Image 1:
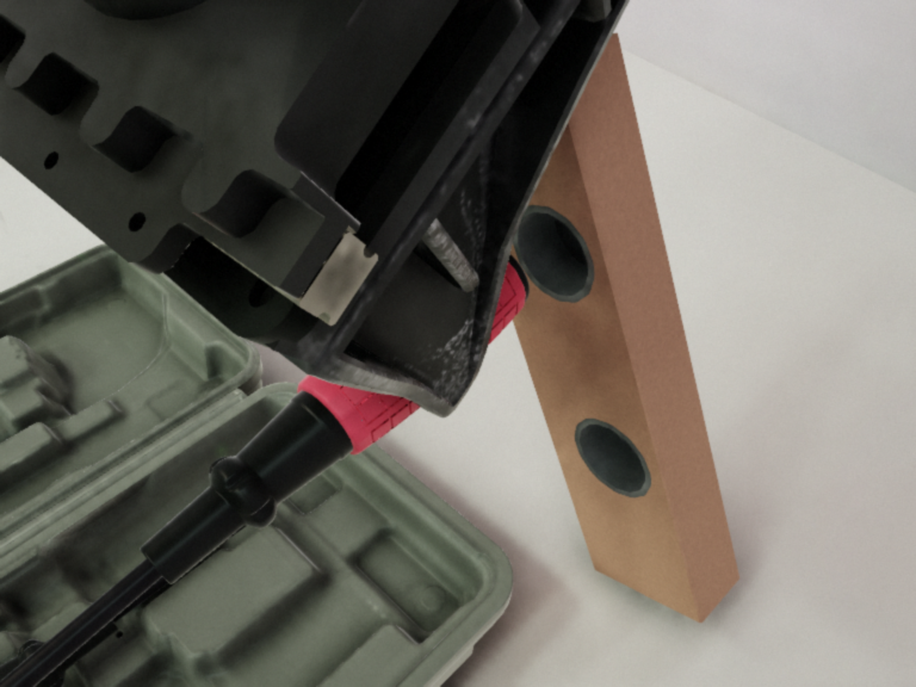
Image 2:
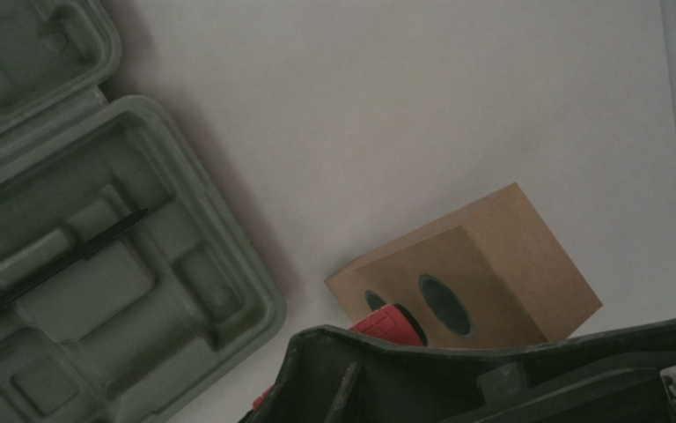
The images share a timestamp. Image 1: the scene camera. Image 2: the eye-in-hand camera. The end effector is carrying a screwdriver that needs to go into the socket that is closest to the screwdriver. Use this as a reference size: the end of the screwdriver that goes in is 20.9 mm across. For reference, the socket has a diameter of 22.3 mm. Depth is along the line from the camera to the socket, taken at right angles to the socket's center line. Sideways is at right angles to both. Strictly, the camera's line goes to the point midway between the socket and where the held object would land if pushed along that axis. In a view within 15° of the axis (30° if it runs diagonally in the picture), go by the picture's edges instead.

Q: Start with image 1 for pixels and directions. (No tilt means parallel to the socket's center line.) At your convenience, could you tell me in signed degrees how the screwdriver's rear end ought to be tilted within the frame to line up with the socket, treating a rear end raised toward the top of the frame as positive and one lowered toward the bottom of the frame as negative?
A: +6°
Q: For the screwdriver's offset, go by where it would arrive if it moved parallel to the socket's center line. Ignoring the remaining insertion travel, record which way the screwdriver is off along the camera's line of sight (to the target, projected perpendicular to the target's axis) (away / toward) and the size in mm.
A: Away, 1.7 mm
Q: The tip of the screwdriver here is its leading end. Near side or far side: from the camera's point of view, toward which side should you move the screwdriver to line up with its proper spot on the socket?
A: Near side
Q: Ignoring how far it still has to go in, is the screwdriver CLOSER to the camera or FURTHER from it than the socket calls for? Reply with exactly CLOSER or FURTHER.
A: FURTHER
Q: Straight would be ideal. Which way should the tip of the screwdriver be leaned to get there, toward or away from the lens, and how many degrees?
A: Away from the lens, 4°
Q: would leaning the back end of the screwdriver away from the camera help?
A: no
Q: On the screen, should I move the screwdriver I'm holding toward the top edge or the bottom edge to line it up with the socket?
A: bottom
